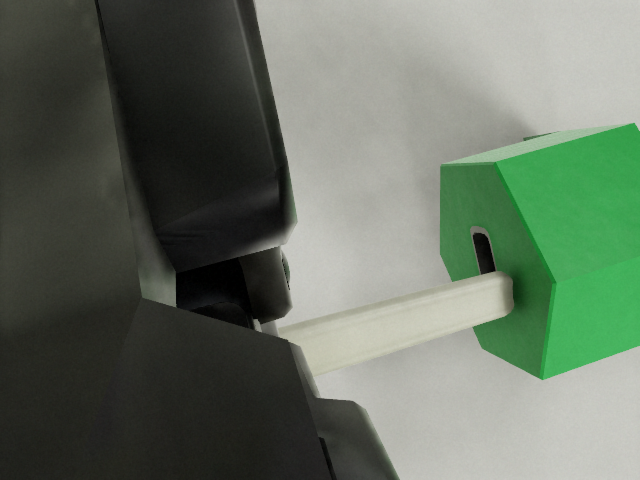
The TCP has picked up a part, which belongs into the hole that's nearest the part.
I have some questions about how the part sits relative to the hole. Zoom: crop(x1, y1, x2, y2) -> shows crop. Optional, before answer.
crop(300, 110, 610, 420)
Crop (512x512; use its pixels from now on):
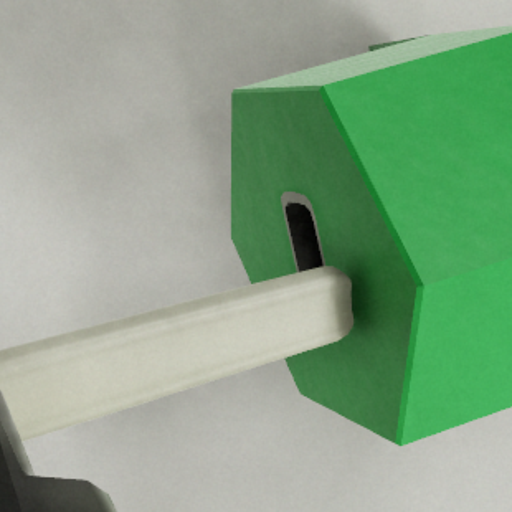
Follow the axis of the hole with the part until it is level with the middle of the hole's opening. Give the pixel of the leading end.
(352, 297)
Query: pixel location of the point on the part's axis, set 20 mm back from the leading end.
(208, 339)
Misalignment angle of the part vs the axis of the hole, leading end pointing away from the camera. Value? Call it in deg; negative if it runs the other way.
0
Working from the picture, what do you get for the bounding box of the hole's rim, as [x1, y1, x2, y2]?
[285, 202, 331, 313]
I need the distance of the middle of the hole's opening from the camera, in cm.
16.7 cm
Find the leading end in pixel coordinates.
(348, 298)
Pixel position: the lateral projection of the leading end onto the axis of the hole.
(304, 259)
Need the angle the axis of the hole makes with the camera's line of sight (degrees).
66
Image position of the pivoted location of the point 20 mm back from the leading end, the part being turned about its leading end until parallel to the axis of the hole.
(209, 343)
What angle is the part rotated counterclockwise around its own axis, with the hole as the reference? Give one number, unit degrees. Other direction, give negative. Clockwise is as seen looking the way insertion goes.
-16
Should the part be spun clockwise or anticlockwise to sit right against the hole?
anticlockwise
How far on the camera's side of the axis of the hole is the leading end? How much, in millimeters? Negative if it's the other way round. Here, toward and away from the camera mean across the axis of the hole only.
9
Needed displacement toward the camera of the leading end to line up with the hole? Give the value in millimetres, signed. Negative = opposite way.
-9
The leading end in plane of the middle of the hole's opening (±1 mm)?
Yes
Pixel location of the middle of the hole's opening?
(308, 257)
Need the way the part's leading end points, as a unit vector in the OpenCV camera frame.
[0.95, -0.25, 0.20]
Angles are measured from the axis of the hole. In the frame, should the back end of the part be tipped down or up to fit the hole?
down
